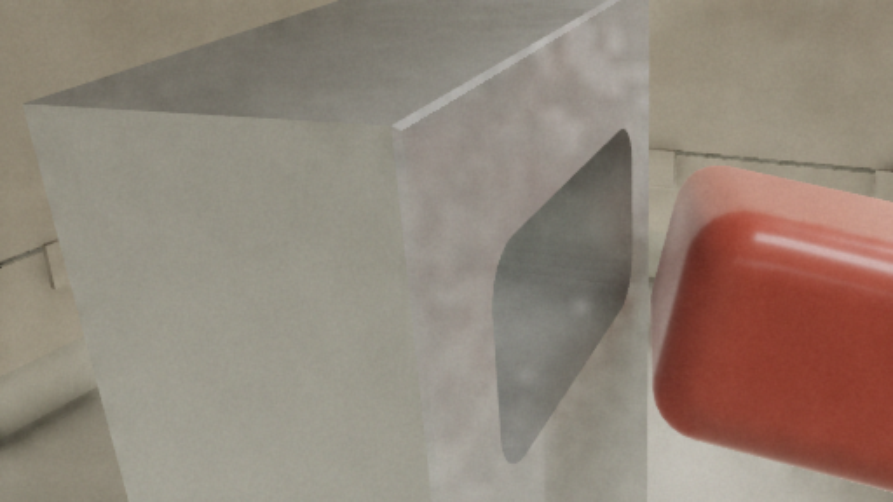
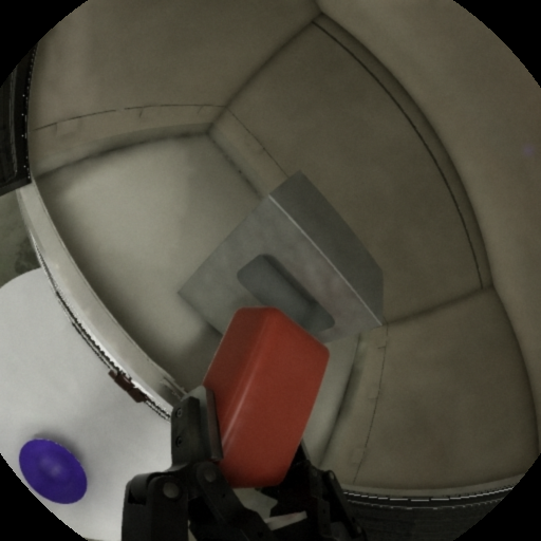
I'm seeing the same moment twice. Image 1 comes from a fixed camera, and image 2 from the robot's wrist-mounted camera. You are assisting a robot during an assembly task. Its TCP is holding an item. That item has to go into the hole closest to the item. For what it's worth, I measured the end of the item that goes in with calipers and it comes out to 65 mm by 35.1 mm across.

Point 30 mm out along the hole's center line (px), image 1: (765, 303)
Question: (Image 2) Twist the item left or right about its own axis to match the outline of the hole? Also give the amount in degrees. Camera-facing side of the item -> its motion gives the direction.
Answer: 13 deg left
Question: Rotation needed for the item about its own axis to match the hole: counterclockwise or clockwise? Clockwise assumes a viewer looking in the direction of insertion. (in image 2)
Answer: Counterclockwise
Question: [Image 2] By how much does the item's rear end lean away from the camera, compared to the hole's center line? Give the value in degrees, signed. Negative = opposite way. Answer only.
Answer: 18
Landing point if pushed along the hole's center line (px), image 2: (294, 313)
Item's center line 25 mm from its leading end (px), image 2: (274, 365)
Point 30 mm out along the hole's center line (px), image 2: (267, 338)
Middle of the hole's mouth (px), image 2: (285, 300)
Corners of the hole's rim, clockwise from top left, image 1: (488, 258), (632, 117), (632, 292), (504, 486)
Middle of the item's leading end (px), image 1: (666, 273)
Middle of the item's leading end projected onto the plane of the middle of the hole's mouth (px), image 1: (598, 265)
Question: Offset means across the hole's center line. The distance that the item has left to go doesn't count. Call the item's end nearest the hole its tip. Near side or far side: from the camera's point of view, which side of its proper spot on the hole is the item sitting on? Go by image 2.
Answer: Far side
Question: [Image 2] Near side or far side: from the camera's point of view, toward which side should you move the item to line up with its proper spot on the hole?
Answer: Near side
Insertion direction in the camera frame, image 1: [-0.89, -0.11, 0.43]
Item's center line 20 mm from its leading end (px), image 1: (785, 302)
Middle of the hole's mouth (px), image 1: (576, 279)
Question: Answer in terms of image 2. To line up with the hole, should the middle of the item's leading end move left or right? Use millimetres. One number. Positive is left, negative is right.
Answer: 8.7
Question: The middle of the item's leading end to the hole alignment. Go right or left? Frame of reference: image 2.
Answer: Left
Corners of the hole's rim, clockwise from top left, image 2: (232, 275), (266, 248), (339, 324), (299, 338)
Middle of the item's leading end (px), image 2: (288, 327)
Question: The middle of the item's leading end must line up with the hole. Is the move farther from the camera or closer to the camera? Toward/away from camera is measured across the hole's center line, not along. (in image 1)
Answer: Closer
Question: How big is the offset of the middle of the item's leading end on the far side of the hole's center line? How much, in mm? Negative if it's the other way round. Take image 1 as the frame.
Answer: 11.5
